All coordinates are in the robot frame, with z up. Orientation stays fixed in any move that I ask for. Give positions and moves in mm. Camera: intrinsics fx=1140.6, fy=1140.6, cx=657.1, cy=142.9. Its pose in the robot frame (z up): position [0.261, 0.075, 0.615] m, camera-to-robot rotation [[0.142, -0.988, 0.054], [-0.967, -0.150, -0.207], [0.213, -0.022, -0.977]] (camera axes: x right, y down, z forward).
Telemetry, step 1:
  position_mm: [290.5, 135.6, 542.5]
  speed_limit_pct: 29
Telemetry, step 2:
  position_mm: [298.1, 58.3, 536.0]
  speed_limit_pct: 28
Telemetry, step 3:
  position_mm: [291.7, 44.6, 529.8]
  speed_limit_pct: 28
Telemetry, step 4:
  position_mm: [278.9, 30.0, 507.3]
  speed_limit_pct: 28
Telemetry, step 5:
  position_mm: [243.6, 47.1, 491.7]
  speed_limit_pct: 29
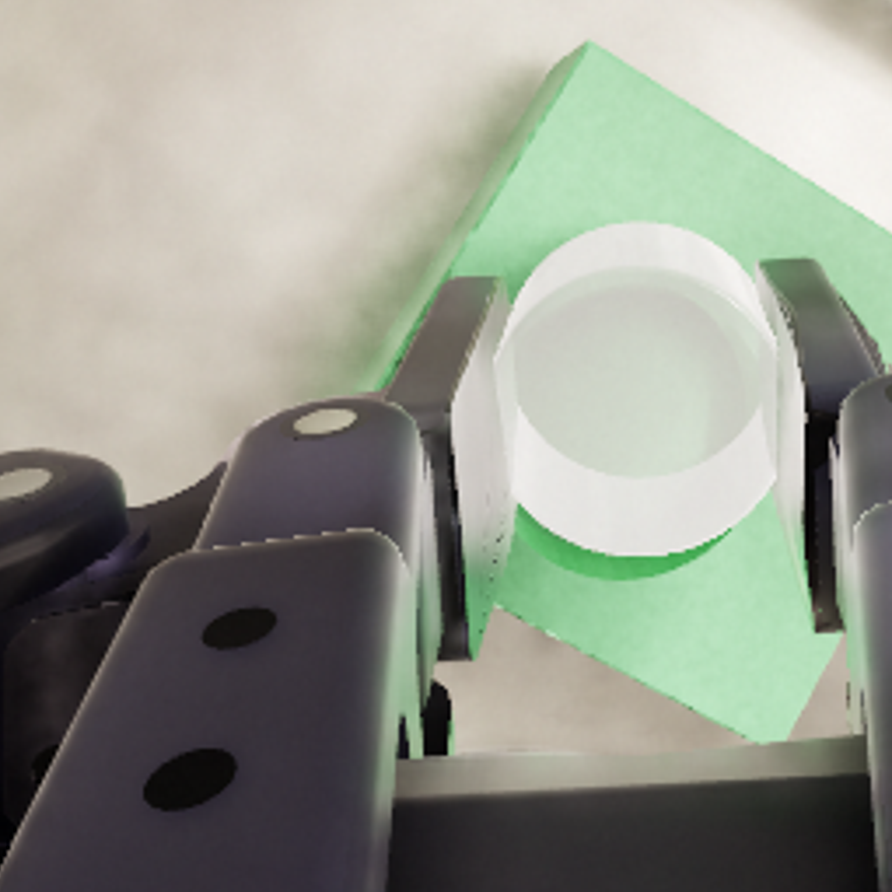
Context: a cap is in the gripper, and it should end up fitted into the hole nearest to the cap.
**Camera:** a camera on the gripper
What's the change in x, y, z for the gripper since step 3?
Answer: [-48.1, 2.5, -38.1]

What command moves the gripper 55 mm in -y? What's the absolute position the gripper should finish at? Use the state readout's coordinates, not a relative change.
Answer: [243.6, -7.9, 491.7]
